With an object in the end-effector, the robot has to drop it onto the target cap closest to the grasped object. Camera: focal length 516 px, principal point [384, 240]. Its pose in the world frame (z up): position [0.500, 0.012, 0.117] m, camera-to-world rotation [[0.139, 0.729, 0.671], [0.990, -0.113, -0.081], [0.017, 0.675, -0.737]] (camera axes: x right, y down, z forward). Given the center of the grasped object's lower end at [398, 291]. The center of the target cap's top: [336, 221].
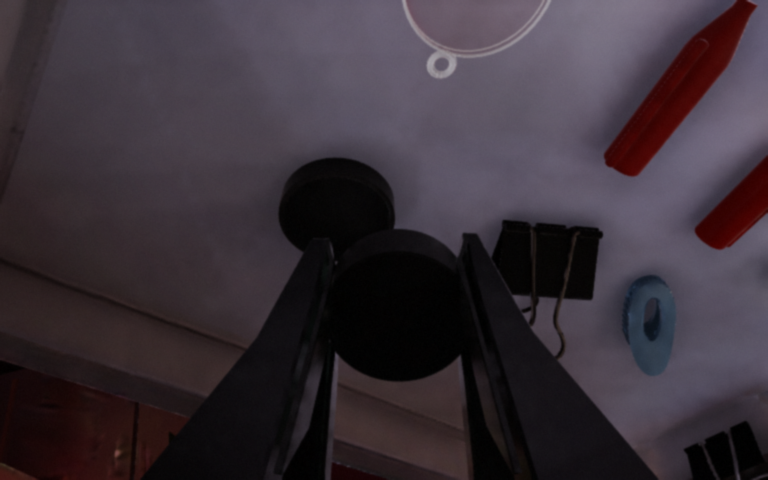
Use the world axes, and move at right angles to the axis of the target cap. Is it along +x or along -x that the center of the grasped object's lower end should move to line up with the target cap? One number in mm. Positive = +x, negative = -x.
-1.2
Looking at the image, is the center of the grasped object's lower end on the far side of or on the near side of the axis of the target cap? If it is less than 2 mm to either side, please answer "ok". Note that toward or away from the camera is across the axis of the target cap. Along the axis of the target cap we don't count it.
ok
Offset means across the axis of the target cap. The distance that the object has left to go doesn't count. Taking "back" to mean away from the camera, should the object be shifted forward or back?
back
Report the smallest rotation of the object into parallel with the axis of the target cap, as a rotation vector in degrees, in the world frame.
[0, 20, 0]
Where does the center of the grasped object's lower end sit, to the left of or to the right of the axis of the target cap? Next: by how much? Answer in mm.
Right, 15.5 mm
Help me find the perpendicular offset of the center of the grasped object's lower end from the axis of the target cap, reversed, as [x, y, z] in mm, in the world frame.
[-1.2, -15.5, 0.0]
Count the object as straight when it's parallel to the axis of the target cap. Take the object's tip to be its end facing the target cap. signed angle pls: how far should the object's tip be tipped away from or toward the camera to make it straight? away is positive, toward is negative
-19.8°
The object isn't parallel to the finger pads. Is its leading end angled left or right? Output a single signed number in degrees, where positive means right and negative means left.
-0.2
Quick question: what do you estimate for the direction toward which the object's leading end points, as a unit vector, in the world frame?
[0.34, -0.01, -0.94]
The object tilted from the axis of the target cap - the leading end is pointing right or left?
Right
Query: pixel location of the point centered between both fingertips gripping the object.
[398, 260]
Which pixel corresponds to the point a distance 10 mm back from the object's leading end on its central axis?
[398, 313]
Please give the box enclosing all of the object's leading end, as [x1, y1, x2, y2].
[330, 228, 466, 348]
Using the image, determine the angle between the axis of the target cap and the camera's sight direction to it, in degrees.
40.5 degrees
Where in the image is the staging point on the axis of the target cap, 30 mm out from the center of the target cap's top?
[330, 307]
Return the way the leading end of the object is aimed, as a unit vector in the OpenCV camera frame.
[0.02, -0.38, 0.92]
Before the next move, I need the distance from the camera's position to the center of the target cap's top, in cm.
13.9 cm
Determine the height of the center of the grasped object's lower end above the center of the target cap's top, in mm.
26.3 mm
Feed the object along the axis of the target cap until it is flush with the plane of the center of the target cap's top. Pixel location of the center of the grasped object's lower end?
[394, 217]
